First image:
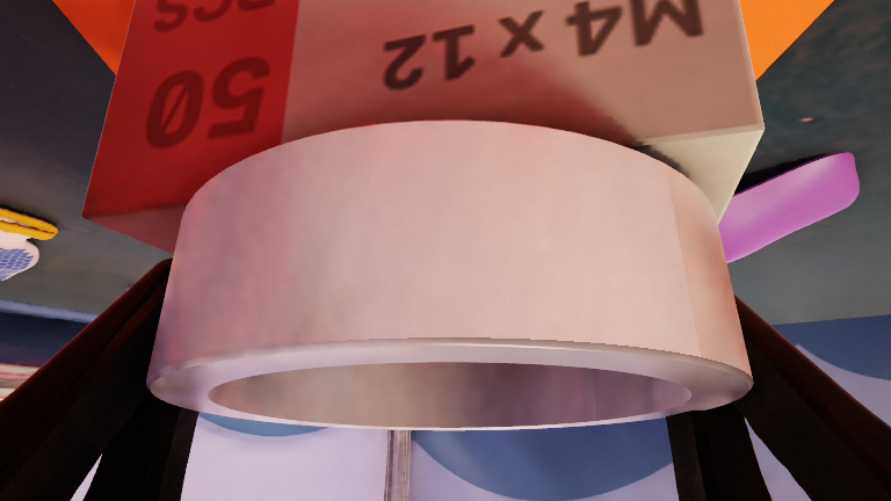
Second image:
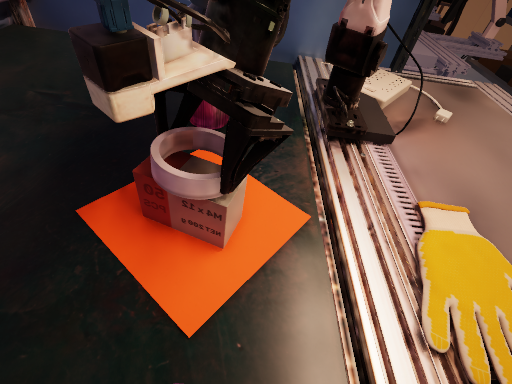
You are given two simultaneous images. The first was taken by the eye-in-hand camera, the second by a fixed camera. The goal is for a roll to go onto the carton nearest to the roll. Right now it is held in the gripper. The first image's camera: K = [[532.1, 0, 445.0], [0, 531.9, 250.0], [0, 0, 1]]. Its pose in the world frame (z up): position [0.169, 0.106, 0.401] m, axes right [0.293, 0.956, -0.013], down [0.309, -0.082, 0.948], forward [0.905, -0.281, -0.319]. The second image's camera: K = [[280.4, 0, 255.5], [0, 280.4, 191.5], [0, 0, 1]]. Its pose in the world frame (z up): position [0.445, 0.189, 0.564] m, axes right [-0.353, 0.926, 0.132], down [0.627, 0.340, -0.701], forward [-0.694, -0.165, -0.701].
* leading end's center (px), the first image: [448, 268]
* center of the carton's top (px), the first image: [417, 242]
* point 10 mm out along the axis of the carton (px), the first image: [416, 294]
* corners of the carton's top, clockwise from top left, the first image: [73, 218], [771, 128], [703, 261], [262, 292]
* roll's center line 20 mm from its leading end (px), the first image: [448, 382]
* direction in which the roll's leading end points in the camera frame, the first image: [0.00, -0.92, 0.40]
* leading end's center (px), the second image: [197, 169]
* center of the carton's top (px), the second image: [191, 172]
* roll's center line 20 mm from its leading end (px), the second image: [198, 153]
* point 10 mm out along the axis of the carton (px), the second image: [191, 165]
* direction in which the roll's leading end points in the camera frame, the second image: [-0.19, 0.73, 0.65]
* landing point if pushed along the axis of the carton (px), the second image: [197, 174]
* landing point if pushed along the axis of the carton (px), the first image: [448, 238]

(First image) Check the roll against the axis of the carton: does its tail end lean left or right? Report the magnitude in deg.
right, 1 deg

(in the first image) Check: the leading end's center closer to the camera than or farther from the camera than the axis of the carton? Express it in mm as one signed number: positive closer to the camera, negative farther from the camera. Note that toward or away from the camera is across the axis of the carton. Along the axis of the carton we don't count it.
2

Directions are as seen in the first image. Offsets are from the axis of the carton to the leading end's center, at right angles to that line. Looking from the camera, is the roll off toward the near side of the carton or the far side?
Near side

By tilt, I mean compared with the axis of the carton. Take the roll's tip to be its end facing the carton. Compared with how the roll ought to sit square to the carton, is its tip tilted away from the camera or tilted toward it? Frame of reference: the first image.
Away from the camera

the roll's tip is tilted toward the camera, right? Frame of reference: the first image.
no

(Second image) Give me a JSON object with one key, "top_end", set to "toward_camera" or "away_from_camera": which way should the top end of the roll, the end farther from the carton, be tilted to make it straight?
{"top_end": "toward_camera"}

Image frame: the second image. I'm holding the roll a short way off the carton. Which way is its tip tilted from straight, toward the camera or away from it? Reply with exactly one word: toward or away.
toward

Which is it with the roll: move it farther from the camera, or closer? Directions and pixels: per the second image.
Move it farther from the camera, 3 mm.
